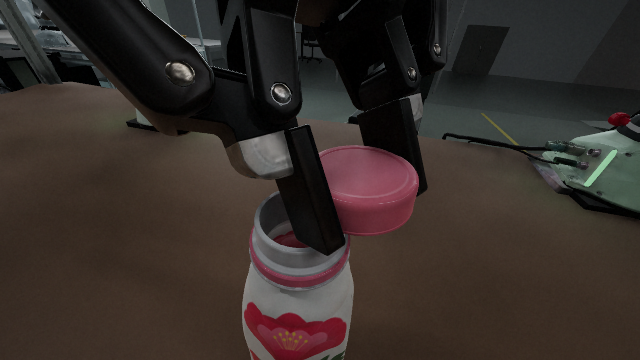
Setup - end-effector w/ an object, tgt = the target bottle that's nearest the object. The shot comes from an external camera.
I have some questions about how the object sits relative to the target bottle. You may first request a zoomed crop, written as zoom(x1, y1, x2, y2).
zoom(160, 50, 470, 360)
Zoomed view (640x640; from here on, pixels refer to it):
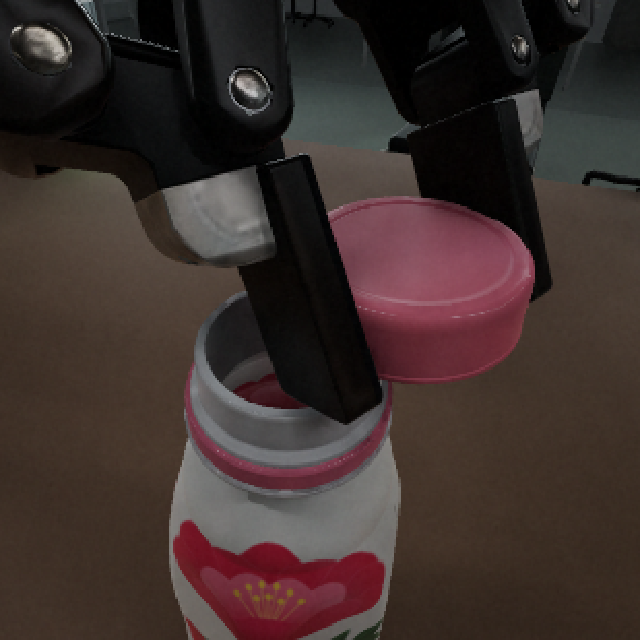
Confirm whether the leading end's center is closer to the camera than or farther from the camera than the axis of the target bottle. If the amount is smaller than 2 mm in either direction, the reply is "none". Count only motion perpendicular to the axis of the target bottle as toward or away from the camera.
farther
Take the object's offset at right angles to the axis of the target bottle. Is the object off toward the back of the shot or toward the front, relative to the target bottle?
Toward the back
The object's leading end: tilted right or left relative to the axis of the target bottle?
right
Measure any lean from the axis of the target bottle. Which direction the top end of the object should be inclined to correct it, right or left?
It should be inclined to the right.
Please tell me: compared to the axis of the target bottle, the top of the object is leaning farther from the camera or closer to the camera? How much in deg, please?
farther, 1°
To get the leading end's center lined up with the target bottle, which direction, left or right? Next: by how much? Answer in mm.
left, 20 mm
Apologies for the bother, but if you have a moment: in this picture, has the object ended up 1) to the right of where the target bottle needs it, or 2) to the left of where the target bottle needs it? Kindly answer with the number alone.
1
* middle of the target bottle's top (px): (291, 337)
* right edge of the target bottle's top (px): (386, 349)
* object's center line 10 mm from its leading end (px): (410, 254)
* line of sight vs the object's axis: 52°
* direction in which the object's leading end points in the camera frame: [0.01, 0.83, 0.56]
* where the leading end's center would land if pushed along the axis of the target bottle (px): (400, 326)
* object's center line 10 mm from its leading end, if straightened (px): (415, 255)
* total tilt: 5°
